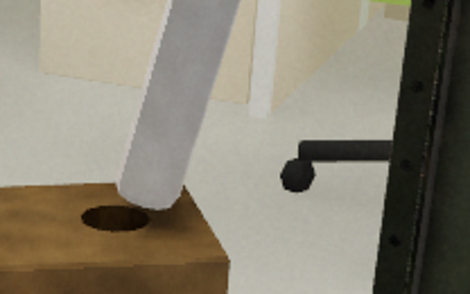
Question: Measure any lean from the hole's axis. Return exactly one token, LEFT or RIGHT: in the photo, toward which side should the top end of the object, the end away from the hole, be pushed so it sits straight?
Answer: LEFT
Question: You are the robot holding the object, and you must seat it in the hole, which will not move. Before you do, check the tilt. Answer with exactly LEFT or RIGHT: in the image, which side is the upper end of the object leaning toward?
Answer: RIGHT
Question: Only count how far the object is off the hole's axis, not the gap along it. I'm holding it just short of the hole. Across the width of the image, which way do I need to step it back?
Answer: To the left.
